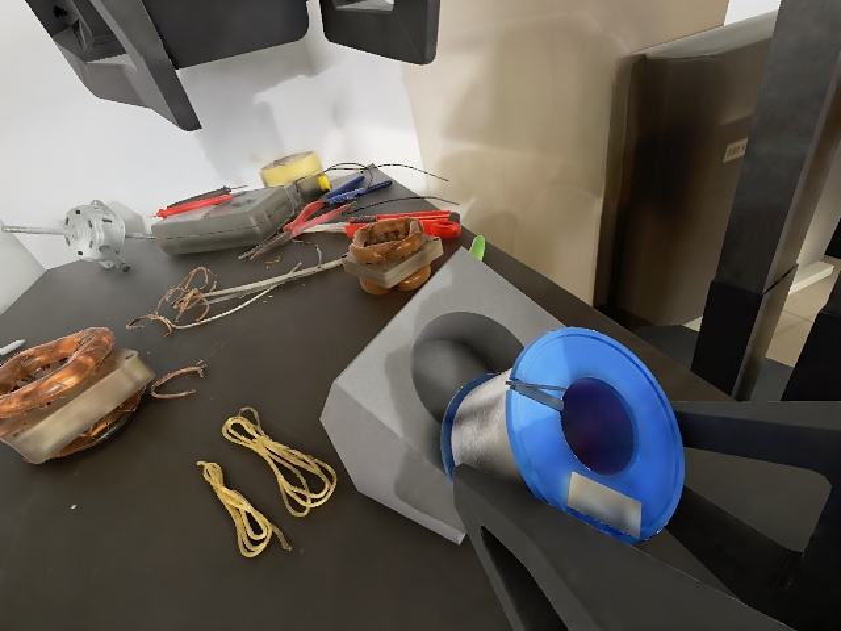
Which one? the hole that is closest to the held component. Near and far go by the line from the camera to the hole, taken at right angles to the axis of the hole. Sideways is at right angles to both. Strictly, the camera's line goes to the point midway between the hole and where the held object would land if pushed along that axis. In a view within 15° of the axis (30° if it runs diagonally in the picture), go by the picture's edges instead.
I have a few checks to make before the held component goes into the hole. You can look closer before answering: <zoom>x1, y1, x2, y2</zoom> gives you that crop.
<zoom>260, 161, 730, 631</zoom>
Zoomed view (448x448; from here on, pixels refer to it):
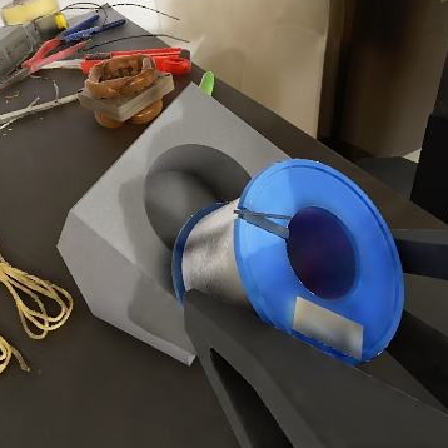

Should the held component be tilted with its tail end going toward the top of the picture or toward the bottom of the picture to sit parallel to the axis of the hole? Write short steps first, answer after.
Leading end at (236, 271)
30 mm back along its center line: (294, 258)
If it were straight, that would be at (289, 247)
The difference has a component of 11.7 px toward the bottom of the picture
At about 3.99 px/mm, that's 11.7 / 3.99 = 2.9 mm
Its tail end leans asin(2.9 / 30) = 6° that way, so its leading end points toward the top of the picture
Final answer: Up

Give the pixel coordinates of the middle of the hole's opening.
(206, 201)

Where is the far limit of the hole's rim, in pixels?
(249, 175)

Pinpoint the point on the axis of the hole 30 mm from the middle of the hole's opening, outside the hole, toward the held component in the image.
(247, 165)

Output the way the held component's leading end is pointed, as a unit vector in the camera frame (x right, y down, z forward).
[-0.34, 0.40, 0.85]

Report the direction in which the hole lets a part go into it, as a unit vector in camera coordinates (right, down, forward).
[-0.31, 0.49, 0.82]

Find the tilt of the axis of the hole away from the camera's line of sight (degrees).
34

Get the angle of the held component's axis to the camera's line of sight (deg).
32

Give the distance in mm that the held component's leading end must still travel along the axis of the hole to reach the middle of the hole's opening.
2.9 mm

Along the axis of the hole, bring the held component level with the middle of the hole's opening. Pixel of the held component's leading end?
(231, 273)

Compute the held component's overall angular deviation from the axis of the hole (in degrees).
6
